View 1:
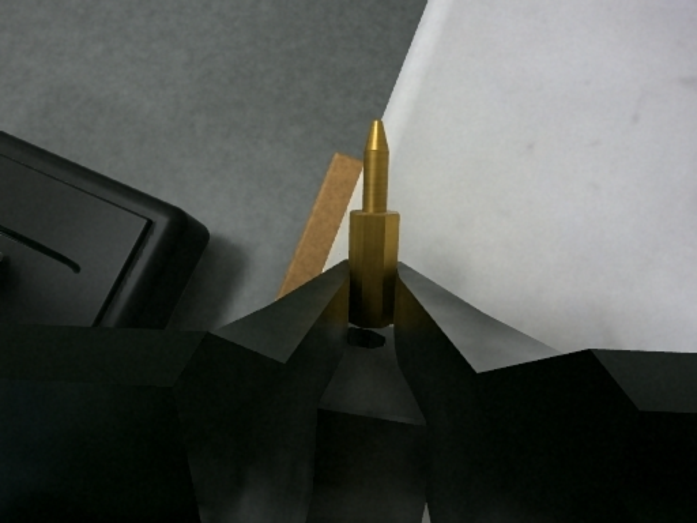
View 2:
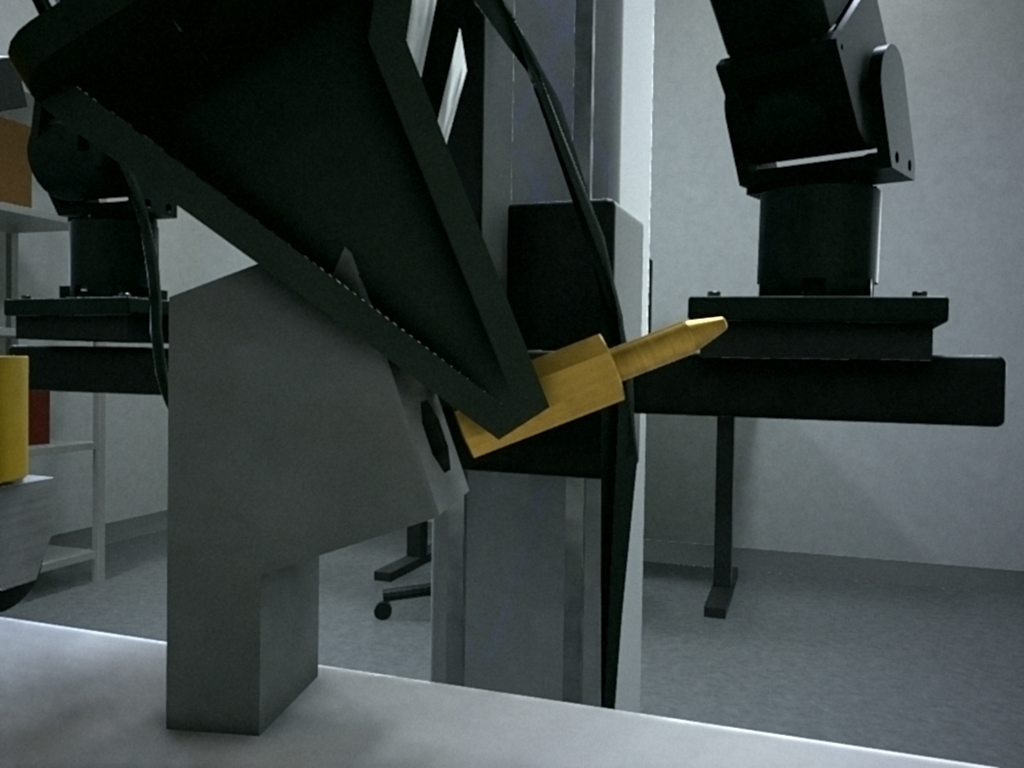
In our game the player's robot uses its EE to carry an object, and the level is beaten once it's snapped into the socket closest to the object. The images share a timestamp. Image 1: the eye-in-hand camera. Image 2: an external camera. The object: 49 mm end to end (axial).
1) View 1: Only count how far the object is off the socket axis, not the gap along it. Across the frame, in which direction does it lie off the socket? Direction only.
right
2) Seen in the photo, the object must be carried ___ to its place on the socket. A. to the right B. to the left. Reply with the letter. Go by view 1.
B
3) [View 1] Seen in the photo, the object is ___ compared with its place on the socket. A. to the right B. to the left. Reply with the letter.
A
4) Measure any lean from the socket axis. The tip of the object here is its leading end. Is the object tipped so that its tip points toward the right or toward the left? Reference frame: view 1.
Its tip points toward the right.
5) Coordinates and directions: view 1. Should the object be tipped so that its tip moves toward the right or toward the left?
Its tip should move toward the left.
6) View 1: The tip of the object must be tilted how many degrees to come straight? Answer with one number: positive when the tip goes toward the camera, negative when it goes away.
+3°
